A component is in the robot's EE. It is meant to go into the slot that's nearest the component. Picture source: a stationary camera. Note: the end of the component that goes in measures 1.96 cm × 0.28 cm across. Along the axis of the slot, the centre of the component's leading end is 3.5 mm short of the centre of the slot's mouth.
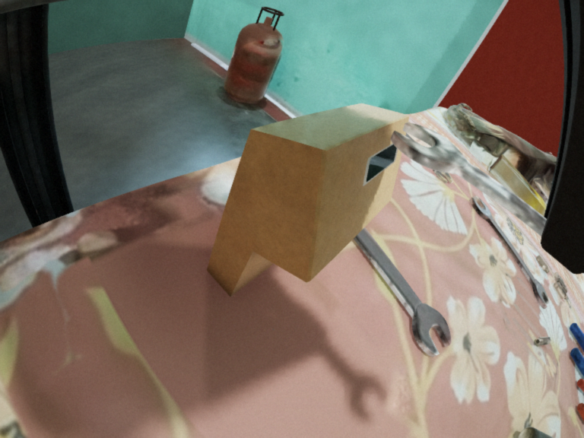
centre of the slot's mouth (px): (383, 159)
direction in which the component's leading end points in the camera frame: [-0.72, -0.56, 0.41]
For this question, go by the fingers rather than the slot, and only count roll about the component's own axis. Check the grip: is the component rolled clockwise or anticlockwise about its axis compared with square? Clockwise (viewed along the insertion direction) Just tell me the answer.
clockwise
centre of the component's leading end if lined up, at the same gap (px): (394, 163)
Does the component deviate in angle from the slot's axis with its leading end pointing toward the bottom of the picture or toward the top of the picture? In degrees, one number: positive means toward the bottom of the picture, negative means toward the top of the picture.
-12
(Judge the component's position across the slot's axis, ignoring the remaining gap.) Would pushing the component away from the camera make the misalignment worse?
No
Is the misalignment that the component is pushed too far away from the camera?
No
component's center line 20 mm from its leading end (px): (460, 166)
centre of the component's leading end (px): (398, 129)
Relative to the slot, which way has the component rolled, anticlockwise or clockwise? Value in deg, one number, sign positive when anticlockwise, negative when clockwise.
7
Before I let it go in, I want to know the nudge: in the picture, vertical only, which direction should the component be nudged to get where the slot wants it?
Down
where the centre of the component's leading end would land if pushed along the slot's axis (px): (387, 126)
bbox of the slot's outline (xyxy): [365, 141, 398, 182]
